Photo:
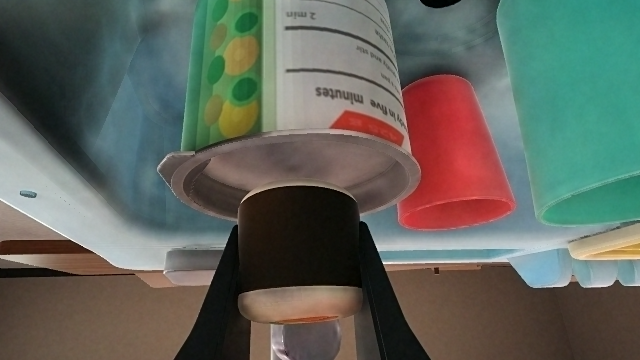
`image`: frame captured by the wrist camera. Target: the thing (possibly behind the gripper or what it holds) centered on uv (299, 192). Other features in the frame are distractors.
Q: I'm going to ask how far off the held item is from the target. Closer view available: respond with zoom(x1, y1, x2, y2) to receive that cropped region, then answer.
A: zoom(70, 0, 430, 360)
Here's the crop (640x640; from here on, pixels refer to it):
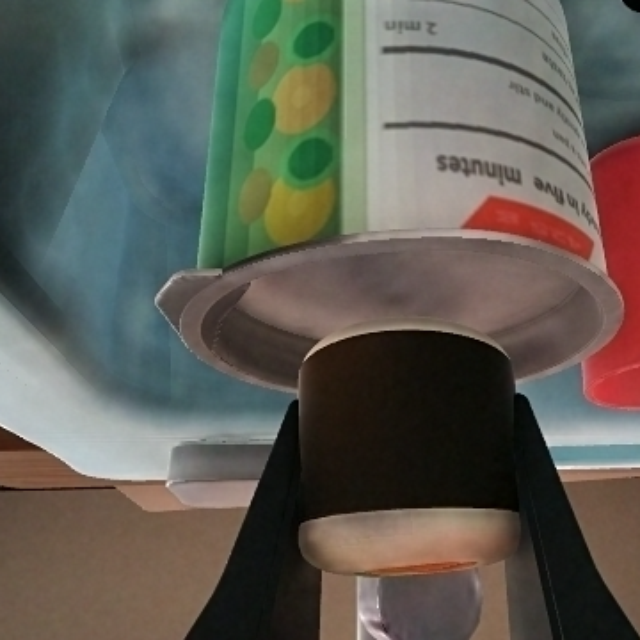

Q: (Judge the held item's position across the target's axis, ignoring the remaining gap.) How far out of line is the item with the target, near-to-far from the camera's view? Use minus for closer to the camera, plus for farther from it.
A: +1.7 mm

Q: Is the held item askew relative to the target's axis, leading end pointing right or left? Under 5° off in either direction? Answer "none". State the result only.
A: none

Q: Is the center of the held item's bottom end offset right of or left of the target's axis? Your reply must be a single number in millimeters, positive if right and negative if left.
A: -0.1

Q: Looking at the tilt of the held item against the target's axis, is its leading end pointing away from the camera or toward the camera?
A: Away
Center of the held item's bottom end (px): [407, 351]
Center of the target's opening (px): [407, 342]
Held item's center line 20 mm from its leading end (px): [411, 477]
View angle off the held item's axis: 68°
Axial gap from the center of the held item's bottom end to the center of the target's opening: 0.9 mm
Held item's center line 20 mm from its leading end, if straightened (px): [411, 479]
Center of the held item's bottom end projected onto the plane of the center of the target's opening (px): [406, 345]
